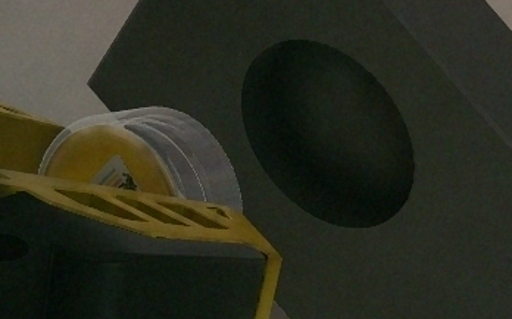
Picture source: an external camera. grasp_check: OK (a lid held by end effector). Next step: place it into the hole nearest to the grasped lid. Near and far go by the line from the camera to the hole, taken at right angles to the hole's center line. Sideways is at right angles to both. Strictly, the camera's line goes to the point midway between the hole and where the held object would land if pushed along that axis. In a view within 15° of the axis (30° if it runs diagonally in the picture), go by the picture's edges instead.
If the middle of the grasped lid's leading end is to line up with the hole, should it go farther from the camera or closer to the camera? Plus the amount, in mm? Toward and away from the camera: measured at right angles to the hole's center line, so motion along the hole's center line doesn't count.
31.2 mm closer
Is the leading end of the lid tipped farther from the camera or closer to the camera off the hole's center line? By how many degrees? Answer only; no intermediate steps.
16 degrees farther
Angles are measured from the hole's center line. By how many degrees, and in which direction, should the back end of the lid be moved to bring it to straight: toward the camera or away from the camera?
16°, away from the camera
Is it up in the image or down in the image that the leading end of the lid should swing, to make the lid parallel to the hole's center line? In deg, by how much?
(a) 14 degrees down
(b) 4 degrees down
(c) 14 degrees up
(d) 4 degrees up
c
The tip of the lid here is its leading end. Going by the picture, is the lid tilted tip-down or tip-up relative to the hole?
tip-down
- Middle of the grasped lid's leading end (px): [163, 204]
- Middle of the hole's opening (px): [323, 137]
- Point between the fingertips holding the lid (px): [147, 196]
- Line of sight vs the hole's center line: 47 degrees
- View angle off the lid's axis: 43 degrees
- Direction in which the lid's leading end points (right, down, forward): [0.45, -0.10, 0.89]
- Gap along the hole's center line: 16.0 mm
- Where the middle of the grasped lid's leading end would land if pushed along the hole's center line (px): [217, 166]
